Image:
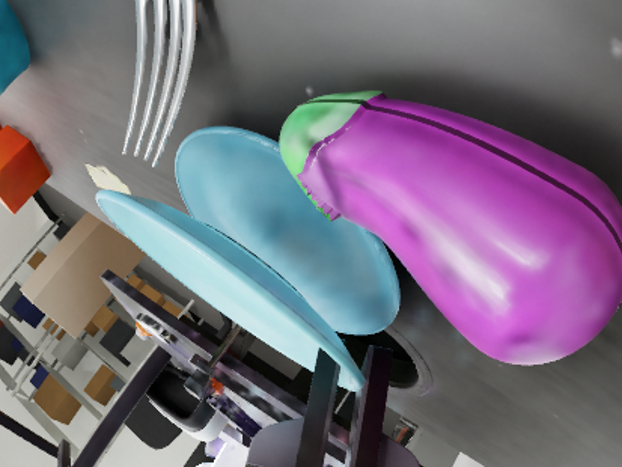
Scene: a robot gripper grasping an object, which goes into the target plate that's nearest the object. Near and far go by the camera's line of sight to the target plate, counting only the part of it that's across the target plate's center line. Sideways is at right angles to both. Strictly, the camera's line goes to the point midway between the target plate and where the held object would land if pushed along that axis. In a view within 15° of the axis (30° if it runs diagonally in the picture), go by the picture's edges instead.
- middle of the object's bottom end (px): (246, 270)
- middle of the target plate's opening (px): (273, 243)
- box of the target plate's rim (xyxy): [178, 135, 388, 328]
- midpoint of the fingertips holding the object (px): (353, 357)
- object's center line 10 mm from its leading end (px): (226, 296)
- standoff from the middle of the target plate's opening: 20 mm
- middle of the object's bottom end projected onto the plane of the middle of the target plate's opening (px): (284, 226)
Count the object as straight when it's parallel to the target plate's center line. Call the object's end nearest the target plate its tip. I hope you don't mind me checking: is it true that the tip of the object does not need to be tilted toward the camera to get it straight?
Yes
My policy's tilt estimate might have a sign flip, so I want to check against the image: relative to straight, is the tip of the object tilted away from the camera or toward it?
The tip is tilted toward the camera.
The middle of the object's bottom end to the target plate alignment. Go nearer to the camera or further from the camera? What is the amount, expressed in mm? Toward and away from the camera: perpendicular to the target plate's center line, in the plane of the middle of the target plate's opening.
further, 16 mm
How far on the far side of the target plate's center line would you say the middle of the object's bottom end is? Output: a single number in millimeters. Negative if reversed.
-16
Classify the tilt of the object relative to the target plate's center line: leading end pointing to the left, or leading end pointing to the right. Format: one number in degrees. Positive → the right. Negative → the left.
-4
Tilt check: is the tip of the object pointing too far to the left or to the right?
left
